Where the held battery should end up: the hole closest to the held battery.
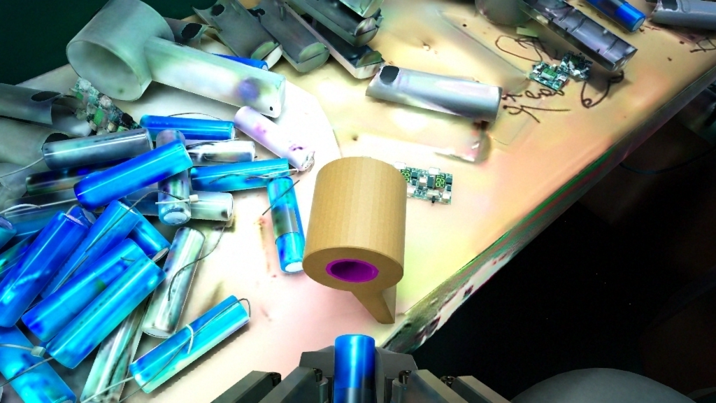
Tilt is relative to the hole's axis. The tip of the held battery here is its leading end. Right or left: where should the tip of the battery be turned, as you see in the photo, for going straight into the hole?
right

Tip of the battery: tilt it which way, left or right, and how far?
4° to the right

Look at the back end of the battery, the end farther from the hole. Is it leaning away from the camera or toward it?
Away

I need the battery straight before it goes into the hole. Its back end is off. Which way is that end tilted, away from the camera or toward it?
Away from the camera.

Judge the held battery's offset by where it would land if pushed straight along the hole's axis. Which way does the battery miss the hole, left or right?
right
